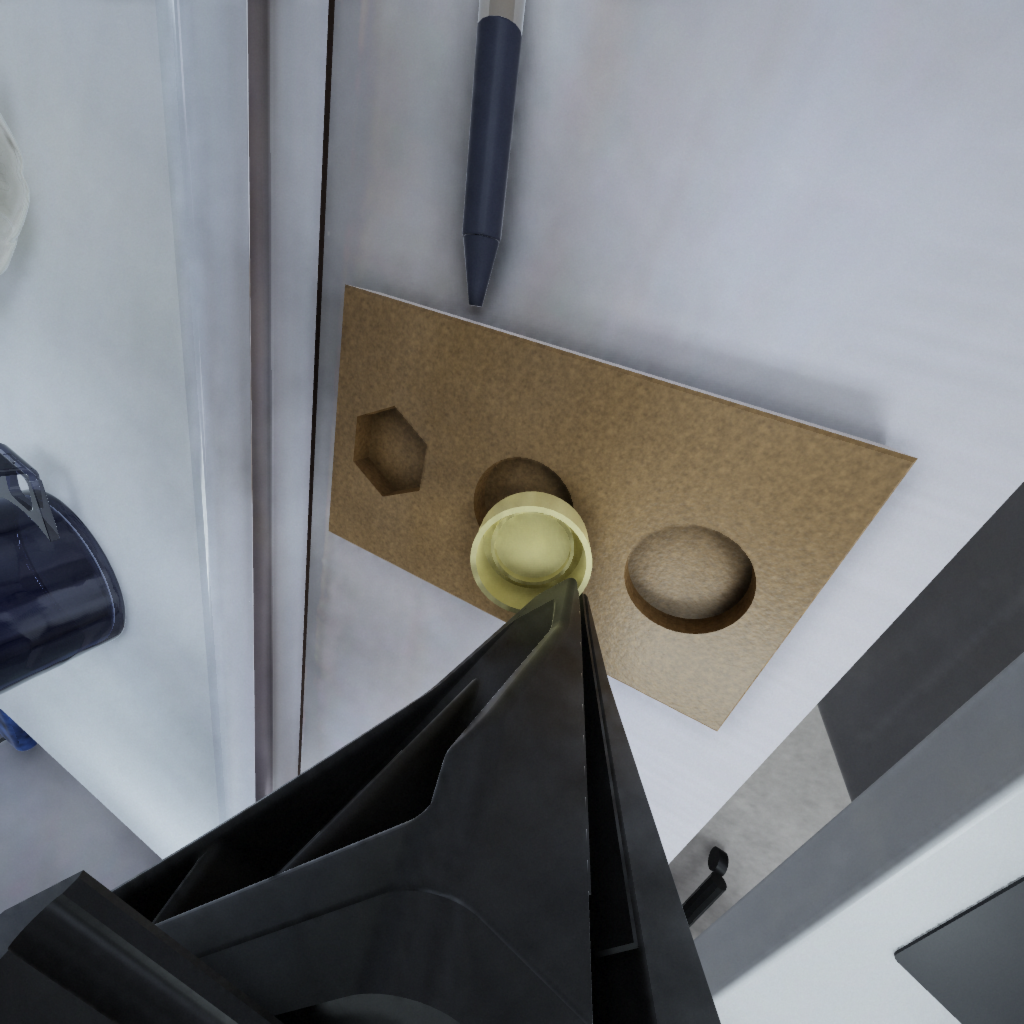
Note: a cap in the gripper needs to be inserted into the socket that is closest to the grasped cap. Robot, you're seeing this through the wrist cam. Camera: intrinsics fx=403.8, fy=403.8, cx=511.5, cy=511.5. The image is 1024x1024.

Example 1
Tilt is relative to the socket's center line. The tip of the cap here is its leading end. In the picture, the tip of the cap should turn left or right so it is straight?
right
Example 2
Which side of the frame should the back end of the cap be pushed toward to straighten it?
Left
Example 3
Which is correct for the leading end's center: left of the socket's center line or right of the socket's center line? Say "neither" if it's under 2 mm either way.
right
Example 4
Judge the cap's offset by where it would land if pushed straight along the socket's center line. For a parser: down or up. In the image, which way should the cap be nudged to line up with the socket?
up
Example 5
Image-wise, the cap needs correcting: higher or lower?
Higher
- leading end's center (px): (532, 542)
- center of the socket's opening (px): (521, 510)
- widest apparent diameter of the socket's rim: 108 px
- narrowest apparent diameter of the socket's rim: 94 px
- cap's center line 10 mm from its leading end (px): (531, 558)
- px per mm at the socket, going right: 3.1
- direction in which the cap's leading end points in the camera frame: [0.10, -0.34, 0.94]
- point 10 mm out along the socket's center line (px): (508, 521)
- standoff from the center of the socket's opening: 9.0 mm
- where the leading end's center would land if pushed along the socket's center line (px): (543, 531)
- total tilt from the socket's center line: 17°
